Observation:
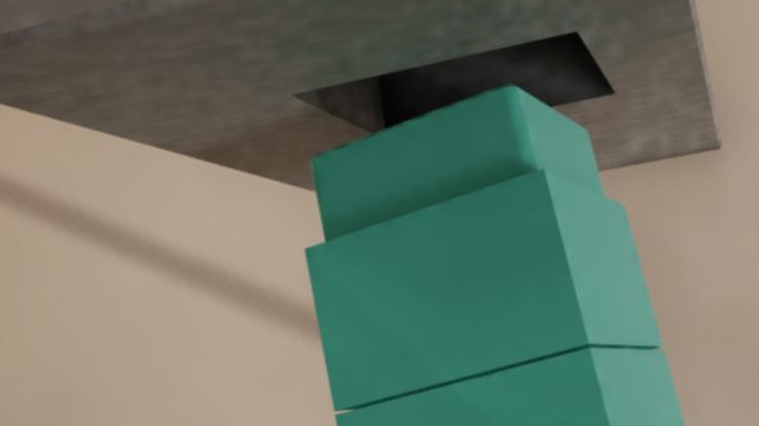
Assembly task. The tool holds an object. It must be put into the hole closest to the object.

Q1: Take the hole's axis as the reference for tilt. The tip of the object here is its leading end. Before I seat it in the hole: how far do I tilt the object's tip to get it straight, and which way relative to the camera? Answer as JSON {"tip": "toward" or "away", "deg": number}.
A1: {"tip": "toward", "deg": 6}
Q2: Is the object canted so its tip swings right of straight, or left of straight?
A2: Left
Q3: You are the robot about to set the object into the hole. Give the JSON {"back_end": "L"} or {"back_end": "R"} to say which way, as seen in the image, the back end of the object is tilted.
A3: {"back_end": "R"}
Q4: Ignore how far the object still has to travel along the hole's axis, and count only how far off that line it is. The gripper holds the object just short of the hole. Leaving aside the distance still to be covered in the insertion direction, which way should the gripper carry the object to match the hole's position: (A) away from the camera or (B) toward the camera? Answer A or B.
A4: B
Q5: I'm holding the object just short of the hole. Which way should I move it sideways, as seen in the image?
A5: Right.
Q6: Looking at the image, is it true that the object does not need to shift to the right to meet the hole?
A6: No
